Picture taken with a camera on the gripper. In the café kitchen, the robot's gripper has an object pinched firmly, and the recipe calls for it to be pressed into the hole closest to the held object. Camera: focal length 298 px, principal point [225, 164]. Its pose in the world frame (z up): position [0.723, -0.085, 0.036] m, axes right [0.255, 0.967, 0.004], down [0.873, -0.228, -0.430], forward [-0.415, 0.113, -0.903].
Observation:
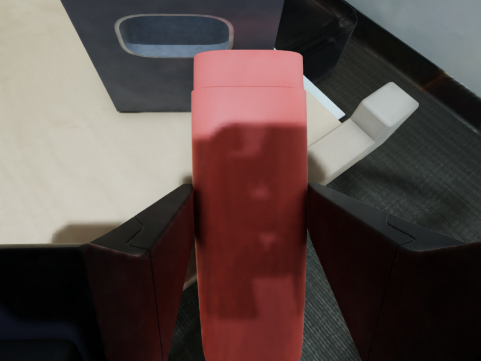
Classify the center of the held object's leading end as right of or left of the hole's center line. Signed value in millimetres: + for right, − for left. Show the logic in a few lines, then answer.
Leading end at [247, 60], hole at [175, 37]
Gap along the axis ≈ 13.1 mm
Pushed straight in, it lands at [245, 35]
Its miss has a component of 70.0 px right
Scale that way ≈ 2.49 px/mm
Offset = 70.0 / 2.49 = 28.1 mm
So: +28.1
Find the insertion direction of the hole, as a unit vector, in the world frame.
[-0.97, 0.24, 0.00]
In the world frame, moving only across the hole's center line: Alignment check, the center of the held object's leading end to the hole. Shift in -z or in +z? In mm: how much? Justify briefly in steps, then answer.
Move right ≈ -28.1 mm, along [0.24, 0.97, -0.04]
Move away from the camera ≈ 1.7 mm, along [-0.01, -0.04, -1.00]
z: -28.1 × -0.04 + 1.7 × -1.0 = -0.6 mm
So: -z, 0.6 mm
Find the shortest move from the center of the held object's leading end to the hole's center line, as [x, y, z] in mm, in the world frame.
[-6.6, -27.3, -0.6]
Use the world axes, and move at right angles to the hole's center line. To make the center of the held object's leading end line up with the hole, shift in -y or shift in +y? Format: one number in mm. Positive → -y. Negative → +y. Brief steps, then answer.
Move right ≈ -28.1 mm, along [0.24, 0.97, -0.04]
Move away from the camera ≈ 1.7 mm, along [-0.01, -0.04, -1.00]
y: -28.1 × 0.97 + 1.7 × -0.04 = -27.3 mm
So: +27.3
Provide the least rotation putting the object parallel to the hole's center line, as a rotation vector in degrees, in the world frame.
[-5, -20, 1]
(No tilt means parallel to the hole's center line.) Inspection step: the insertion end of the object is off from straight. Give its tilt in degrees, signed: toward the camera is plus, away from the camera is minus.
20°
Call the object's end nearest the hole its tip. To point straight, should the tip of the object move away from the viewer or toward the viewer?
away
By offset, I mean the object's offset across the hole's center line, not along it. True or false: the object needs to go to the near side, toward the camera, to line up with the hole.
False
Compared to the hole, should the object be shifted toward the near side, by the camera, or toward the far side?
Toward the far side, 1.7 mm.
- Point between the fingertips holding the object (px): [245, 196]
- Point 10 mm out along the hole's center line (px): [174, 56]
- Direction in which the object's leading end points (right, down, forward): [0.00, -1.00, 0.09]
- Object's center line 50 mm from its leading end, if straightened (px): [255, 181]
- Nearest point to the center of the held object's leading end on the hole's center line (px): [174, 62]
